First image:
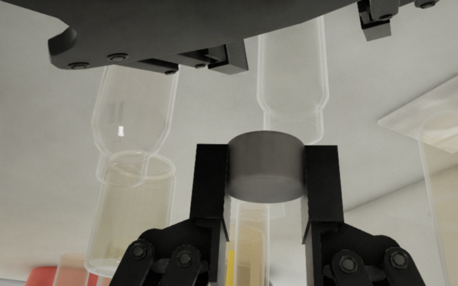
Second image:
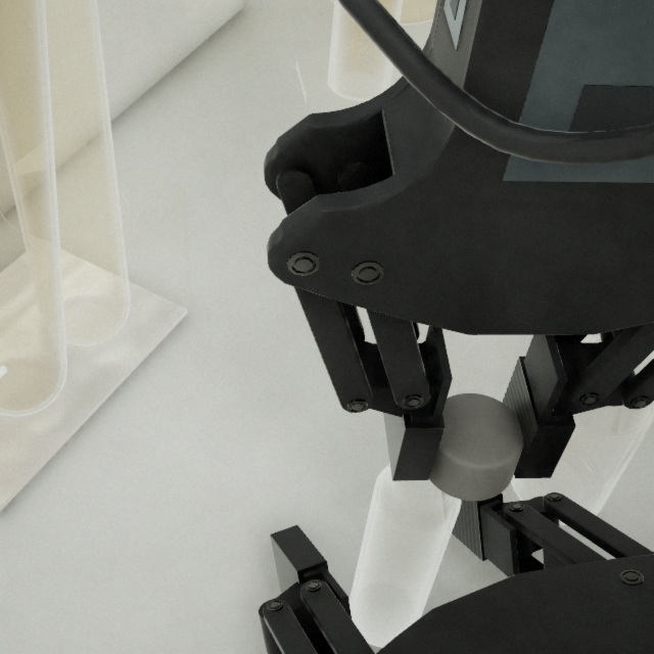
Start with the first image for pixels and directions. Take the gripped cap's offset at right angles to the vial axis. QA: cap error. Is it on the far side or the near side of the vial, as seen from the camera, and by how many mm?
Near side, 3.9 mm
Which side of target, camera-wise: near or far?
Near.
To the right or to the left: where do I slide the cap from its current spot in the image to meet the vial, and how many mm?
To the right, 7.5 mm
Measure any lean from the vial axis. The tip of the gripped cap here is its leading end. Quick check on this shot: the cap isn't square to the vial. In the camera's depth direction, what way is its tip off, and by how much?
Toward the camera, 3°
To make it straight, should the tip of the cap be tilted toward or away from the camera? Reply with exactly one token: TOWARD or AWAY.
AWAY
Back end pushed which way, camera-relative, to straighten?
Toward the camera.
